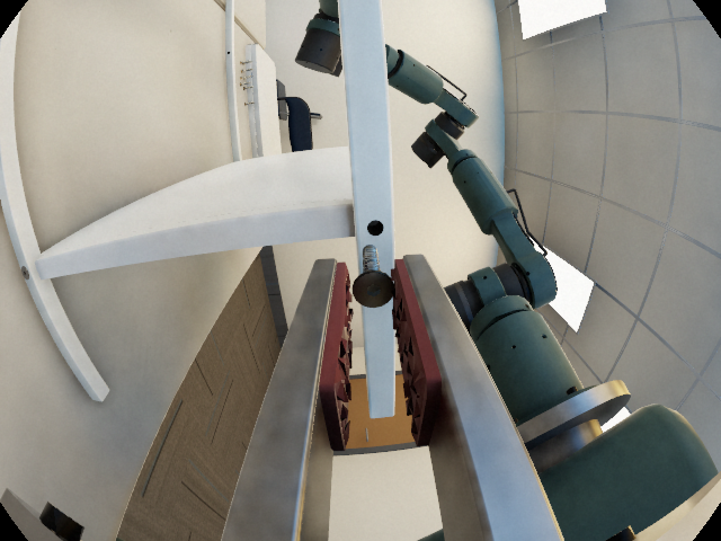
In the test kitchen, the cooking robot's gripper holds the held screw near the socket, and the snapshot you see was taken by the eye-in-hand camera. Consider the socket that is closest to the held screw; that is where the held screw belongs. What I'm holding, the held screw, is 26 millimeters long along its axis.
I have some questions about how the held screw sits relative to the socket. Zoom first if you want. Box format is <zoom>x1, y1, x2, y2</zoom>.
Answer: <zoom>320, 200, 440, 320</zoom>
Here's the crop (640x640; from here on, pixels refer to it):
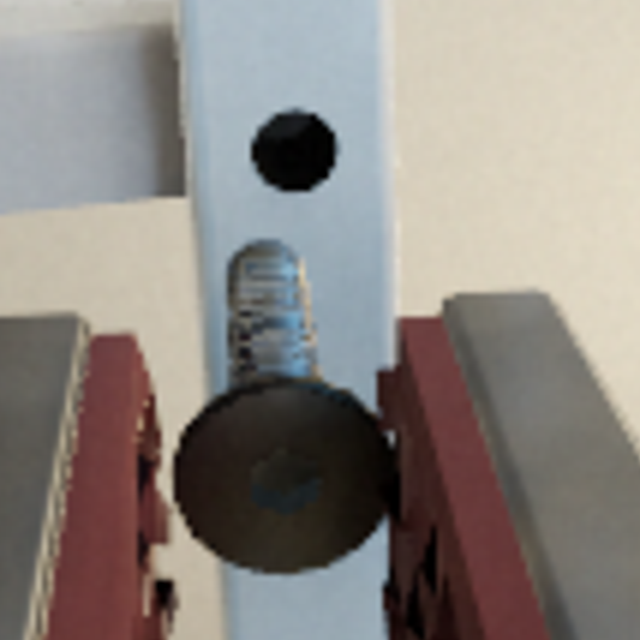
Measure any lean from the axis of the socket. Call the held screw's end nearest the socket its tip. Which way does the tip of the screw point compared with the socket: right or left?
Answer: Right
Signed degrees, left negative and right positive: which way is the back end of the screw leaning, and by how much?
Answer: -3°
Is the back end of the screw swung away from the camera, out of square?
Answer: No
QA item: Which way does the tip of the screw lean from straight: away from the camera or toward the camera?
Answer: The tip leans 2° away from the camera.
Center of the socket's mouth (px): [294, 151]
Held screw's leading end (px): [264, 273]
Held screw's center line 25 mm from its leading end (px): [283, 474]
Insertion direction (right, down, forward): [-0.07, -0.45, 0.89]
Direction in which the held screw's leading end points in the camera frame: [-0.01, -0.43, 0.90]
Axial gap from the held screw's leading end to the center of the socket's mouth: 20.5 mm
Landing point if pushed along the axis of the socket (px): [237, 163]
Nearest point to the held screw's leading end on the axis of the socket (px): [333, 259]
